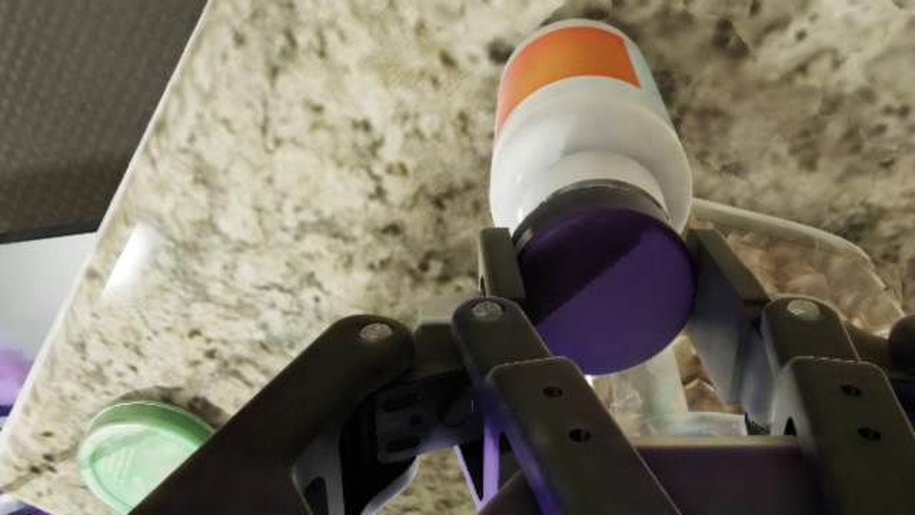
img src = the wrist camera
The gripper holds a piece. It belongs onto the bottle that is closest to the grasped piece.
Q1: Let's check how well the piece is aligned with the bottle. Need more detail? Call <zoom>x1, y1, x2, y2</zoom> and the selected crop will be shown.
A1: <zoom>480, 130, 740, 390</zoom>
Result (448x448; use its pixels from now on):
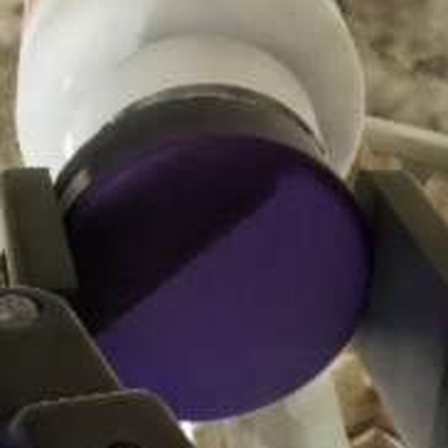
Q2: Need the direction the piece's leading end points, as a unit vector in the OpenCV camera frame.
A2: [-0.05, -0.46, 0.89]
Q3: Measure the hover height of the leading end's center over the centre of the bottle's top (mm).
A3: 4.0 mm
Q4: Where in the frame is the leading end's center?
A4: [188, 236]
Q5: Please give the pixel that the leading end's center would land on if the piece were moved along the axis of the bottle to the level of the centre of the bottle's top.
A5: [186, 220]
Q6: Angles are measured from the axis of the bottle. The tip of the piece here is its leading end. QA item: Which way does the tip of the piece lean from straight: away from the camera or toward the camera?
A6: The tip leans 3° away from the camera.
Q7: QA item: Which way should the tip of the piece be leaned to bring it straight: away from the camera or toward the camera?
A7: The tip should be leaned 3° toward the camera.
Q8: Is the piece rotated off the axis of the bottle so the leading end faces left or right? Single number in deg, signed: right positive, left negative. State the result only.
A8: -8
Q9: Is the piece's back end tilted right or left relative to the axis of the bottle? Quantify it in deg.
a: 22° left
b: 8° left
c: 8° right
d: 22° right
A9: c
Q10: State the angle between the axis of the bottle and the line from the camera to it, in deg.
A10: 31°
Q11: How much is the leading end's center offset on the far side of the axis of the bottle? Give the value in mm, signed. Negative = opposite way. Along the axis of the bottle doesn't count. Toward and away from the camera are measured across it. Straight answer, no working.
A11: +2.8
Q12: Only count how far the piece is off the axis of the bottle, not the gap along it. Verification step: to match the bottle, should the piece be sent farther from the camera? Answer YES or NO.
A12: NO
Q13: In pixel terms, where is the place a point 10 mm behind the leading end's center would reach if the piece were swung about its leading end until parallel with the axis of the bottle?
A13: [193, 279]
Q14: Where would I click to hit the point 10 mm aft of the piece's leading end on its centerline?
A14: [205, 274]
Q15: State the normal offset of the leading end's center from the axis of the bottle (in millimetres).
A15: 3.5 mm
